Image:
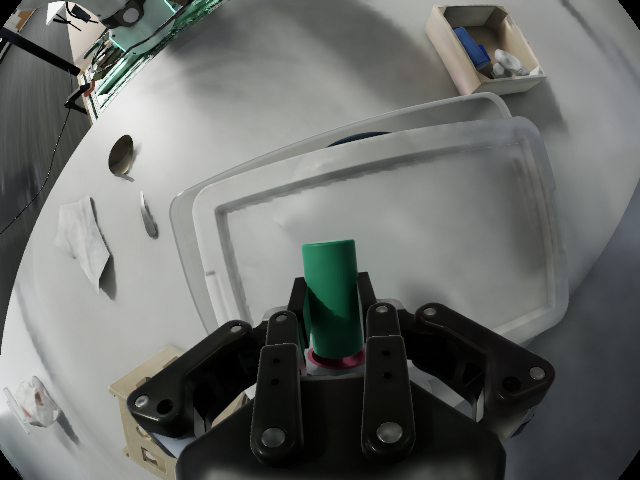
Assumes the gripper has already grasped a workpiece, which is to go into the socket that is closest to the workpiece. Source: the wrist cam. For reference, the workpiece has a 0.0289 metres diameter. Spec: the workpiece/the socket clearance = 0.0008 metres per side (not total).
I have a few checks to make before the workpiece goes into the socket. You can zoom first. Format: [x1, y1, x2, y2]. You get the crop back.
[240, 200, 450, 410]
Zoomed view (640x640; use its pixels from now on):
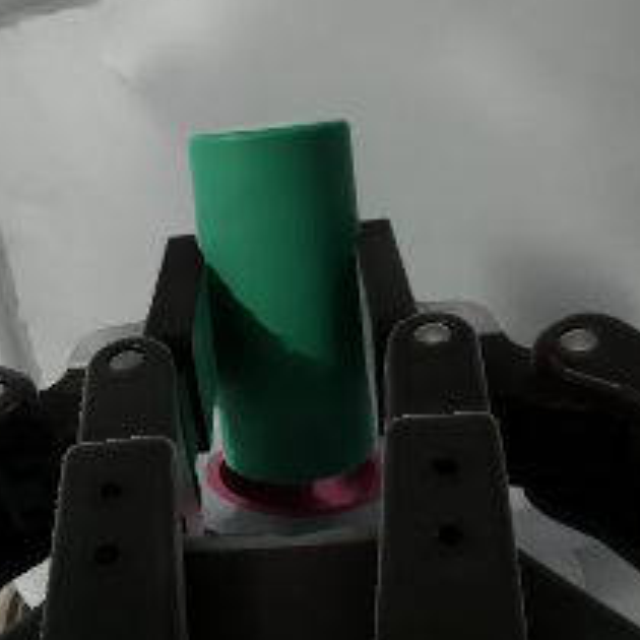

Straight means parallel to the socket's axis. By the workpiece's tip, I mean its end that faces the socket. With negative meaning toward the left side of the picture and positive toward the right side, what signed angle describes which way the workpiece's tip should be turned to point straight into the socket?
-6°
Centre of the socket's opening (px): [298, 471]
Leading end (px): [299, 450]
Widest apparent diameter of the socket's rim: 160 px
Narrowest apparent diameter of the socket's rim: 71 px
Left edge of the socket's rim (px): [218, 468]
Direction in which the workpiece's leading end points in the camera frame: [0.10, 0.99, 0.03]
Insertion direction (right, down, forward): [-0.01, 1.00, 0.04]
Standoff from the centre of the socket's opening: 4.3 mm
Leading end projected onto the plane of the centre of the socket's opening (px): [298, 470]
